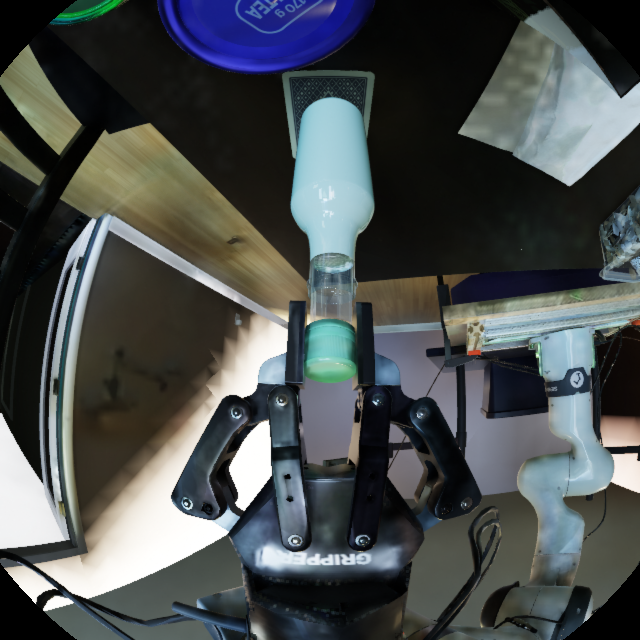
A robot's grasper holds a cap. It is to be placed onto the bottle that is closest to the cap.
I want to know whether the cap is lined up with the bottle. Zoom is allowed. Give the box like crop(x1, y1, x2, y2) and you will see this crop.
crop(270, 300, 370, 400)
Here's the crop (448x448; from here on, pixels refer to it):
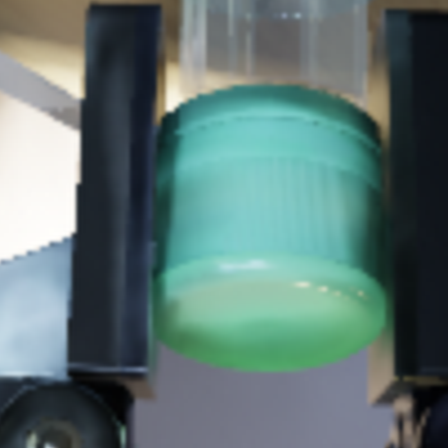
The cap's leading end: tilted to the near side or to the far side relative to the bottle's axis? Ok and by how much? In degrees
Far side, 20 deg
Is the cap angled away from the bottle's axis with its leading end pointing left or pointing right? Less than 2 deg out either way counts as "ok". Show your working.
Leading end at (268,152)
20 mm back along its center line: (265,323)
If it were straight, that would be at (264,340)
The difference has a component of 1.0 px right
At about 9.97 px/mm, that's 1.0 / 9.97 = 0.1 mm
Its rear end leans asin(0.1 / 20) = 0° that way
So: ok
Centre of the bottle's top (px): (276,103)
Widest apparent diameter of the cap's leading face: 241 px
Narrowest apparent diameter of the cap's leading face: 132 px
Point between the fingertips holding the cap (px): (269,38)
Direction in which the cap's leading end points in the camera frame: [0.03, -0.81, 0.58]
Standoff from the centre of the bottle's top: 4.7 mm
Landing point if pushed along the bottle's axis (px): (268,109)
